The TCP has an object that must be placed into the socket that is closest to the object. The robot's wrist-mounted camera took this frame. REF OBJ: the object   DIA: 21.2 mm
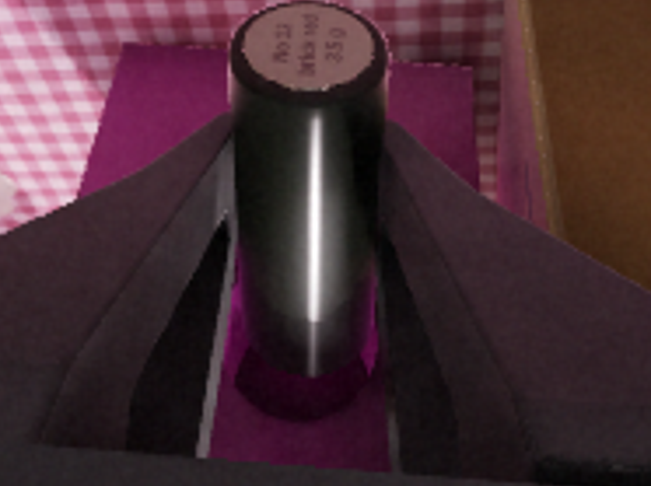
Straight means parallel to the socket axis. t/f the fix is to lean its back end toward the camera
true
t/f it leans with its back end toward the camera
false
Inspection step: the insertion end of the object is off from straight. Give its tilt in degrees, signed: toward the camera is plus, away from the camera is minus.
13°
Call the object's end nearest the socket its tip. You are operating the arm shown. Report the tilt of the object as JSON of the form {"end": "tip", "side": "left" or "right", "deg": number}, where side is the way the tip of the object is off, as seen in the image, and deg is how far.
{"end": "tip", "side": "left", "deg": 2}
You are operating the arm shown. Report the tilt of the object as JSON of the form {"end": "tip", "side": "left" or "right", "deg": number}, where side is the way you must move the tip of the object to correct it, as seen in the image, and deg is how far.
{"end": "tip", "side": "right", "deg": 2}
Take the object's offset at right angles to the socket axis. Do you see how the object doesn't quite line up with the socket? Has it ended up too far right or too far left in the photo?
It's ended up too far right.
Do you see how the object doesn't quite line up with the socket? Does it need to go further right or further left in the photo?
It needs to go further left.
